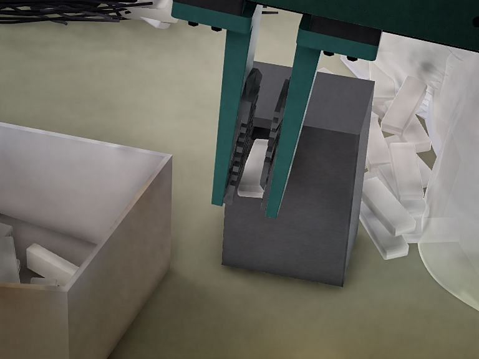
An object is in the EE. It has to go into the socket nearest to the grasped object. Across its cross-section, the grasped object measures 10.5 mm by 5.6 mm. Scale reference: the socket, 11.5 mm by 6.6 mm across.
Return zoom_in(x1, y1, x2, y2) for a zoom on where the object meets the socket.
zoom_in(200, 110, 320, 230)
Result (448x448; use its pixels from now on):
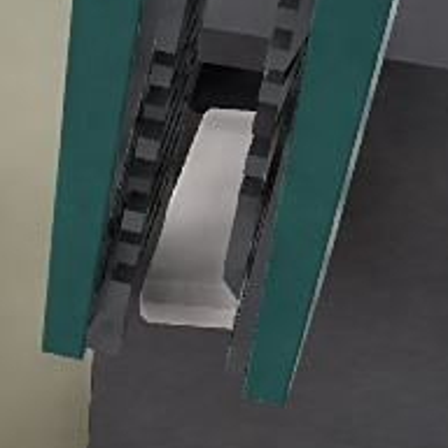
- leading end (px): (257, 131)
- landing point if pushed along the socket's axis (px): (260, 123)
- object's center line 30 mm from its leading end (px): (195, 293)
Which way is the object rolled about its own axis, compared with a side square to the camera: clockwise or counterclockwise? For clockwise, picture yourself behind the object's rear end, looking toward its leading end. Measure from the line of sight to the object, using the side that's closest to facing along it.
counterclockwise
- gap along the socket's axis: 1.3 mm
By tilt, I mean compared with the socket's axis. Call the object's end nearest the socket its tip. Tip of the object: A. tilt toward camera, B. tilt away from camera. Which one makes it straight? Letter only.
A
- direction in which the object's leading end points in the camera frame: [0.21, -0.55, 0.81]
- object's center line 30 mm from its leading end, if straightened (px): (195, 313)
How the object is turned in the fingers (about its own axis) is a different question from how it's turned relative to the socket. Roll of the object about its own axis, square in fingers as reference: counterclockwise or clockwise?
counterclockwise
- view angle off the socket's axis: 39 degrees
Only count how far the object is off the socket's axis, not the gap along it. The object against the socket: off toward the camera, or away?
away
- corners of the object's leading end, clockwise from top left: (205, 104), (307, 111), (309, 158), (207, 150)
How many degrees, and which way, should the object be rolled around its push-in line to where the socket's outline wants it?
7° clockwise.
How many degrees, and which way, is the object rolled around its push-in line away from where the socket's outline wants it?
7° counterclockwise.
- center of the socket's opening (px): (245, 95)
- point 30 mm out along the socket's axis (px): (182, 276)
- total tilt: 5 degrees
